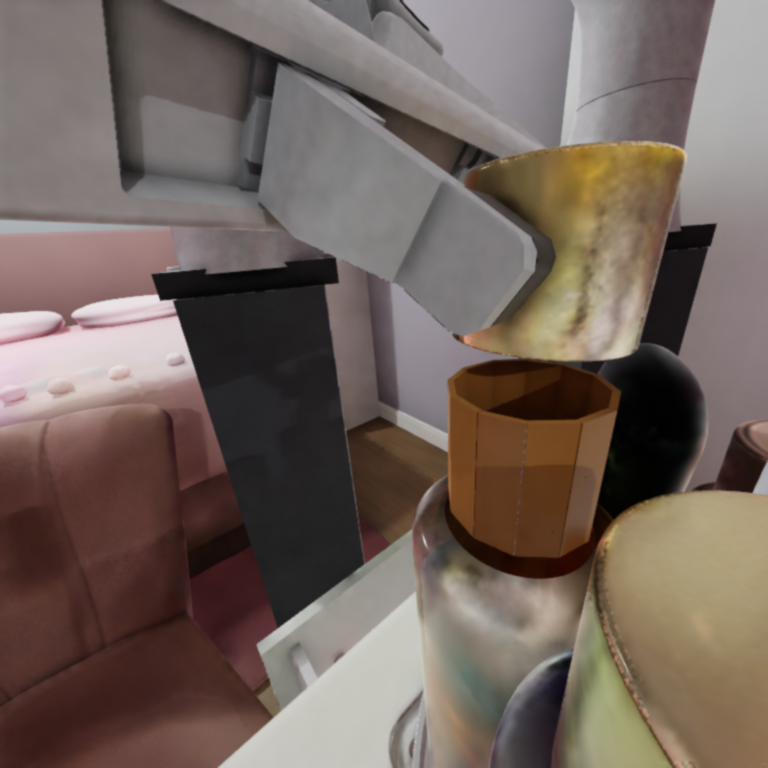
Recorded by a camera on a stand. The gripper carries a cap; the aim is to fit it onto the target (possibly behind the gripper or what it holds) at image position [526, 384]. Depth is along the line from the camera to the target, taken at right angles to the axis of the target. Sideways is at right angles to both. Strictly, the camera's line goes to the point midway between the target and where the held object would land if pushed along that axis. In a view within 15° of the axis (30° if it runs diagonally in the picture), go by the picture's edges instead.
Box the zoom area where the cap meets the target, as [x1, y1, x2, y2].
[358, 80, 768, 490]
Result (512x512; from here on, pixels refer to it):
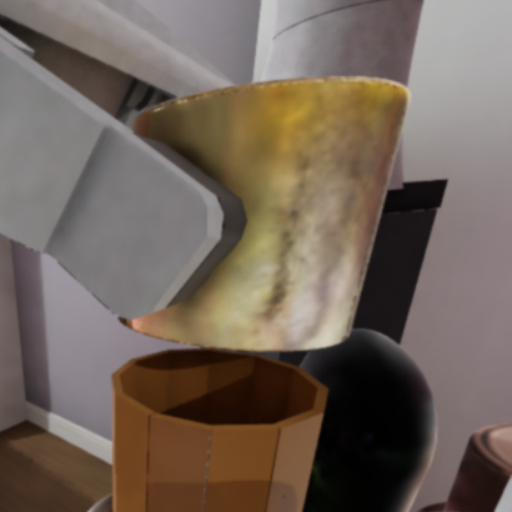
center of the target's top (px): (210, 379)
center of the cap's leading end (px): (222, 320)
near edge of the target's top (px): (205, 427)
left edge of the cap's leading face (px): (119, 313)
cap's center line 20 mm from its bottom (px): (239, 209)
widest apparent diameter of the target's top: 218 px
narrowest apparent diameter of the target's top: 79 px
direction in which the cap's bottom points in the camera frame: [0.02, 0.93, 0.37]
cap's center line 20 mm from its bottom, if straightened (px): (233, 209)
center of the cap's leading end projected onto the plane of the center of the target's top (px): (218, 354)
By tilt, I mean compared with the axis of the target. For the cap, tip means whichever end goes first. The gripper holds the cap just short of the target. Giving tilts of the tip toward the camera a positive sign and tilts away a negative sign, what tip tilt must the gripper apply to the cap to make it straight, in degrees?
-3°
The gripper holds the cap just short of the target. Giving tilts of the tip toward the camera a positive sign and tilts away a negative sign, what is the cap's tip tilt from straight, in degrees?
+3°
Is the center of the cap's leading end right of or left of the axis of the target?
right
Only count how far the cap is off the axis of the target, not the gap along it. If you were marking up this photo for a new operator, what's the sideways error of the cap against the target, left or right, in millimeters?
Right, 1 mm
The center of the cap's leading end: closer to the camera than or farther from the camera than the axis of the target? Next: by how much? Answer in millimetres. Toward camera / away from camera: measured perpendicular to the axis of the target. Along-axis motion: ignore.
13 mm farther
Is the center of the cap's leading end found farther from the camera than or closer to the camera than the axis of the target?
farther
